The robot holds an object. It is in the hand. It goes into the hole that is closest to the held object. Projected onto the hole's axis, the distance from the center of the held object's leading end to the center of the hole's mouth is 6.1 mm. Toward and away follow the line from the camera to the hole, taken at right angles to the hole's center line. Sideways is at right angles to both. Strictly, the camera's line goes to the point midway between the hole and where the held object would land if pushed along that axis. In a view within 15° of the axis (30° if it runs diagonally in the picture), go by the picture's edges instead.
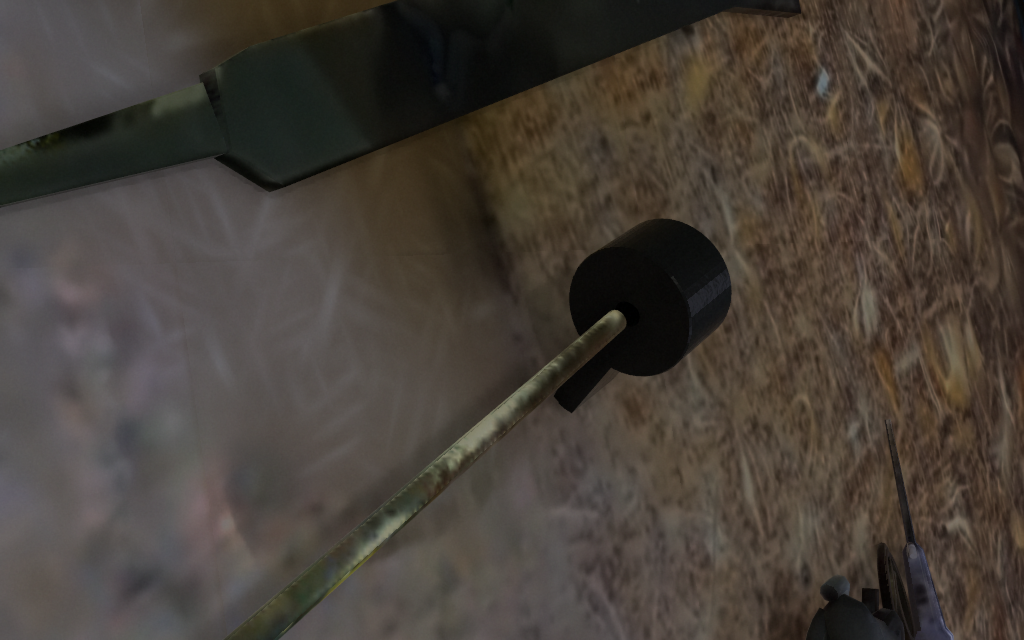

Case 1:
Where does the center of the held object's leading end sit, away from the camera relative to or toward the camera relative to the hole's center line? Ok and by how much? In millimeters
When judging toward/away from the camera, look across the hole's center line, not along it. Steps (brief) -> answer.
Leading end at [617, 320], hole at [627, 313]
Gap along the axis ≈ 6.1 mm
Pushed straight in, it lands at [631, 309]
Its miss has a component of 6.2 px toward the camera
Scale that way ≈ 3.82 px/mm
Offset = 6.2 / 3.82 = 1.6 mm
=> toward, 1.6 mm
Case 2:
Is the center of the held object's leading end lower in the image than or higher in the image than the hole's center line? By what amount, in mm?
higher, 0.2 mm
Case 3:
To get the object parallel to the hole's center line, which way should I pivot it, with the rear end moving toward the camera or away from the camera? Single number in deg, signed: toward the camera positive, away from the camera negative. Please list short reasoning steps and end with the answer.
Leading end at [617, 320]
50 mm back along its center line: [463, 437]
If it were straight, that would be at [472, 429]
The difference has a component of 12.1 px away from the camera
At about 3.91 px/mm, that's 12.1 / 3.91 = 3.1 mm
Its rear end leans asin(3.1 / 50) = 4° that way, so its leading end points toward the camera
=> 4
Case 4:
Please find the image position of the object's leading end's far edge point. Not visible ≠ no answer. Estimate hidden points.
[610, 325]
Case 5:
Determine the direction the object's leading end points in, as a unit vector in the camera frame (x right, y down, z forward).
[0.60, -0.40, 0.69]
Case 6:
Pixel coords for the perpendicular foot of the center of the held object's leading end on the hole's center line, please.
[612, 324]
